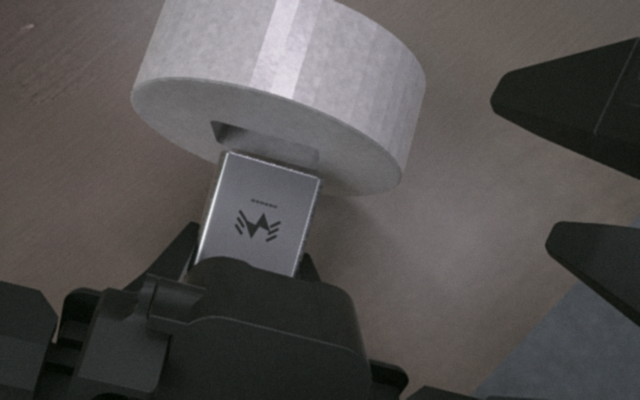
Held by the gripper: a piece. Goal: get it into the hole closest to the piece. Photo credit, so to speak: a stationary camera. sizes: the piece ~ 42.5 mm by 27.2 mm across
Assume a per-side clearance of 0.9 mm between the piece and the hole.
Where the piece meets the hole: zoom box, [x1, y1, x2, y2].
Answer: [180, 60, 410, 290]
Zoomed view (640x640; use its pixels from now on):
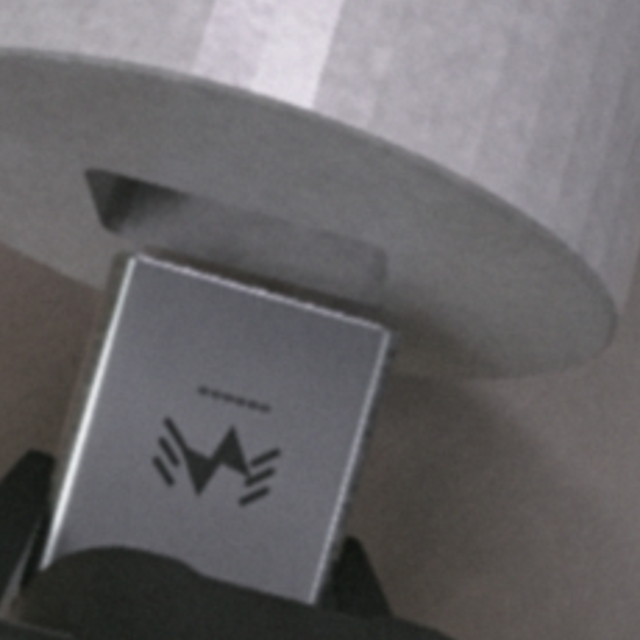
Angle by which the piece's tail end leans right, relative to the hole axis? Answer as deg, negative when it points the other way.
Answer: +1
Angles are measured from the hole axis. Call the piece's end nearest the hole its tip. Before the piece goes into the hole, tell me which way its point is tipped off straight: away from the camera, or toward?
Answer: Toward
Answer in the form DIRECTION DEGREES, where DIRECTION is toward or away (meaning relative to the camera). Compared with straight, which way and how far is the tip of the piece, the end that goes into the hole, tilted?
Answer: toward 14
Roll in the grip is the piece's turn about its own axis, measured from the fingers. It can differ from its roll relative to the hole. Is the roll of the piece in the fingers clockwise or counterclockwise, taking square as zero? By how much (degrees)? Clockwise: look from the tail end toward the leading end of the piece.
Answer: 1° counterclockwise
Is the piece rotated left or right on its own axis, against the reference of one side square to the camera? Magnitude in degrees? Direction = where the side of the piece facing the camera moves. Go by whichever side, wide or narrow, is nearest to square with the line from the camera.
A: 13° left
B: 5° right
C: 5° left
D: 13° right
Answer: B
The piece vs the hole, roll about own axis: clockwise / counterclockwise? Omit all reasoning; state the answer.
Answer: Clockwise
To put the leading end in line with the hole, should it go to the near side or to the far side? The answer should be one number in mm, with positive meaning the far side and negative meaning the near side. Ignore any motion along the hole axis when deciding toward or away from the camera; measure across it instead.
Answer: -6.1
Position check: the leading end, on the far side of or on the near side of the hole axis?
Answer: Far side
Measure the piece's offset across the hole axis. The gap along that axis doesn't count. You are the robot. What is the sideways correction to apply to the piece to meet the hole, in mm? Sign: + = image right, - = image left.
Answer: -4.6 mm
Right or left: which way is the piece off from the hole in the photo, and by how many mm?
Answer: Right, 4.6 mm
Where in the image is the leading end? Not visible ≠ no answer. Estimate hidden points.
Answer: (255, 290)
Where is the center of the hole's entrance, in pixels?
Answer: (239, 239)
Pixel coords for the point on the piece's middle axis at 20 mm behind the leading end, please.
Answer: (218, 421)
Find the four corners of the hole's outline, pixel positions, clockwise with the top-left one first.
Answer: (81, 163), (389, 248), (383, 308), (103, 231)
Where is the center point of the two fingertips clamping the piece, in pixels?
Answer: (174, 514)
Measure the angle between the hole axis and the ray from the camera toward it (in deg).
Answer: 73
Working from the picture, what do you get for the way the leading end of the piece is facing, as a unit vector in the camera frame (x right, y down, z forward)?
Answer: [0.28, -0.96, 0.01]
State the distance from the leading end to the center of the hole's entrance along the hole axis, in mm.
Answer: 4.9
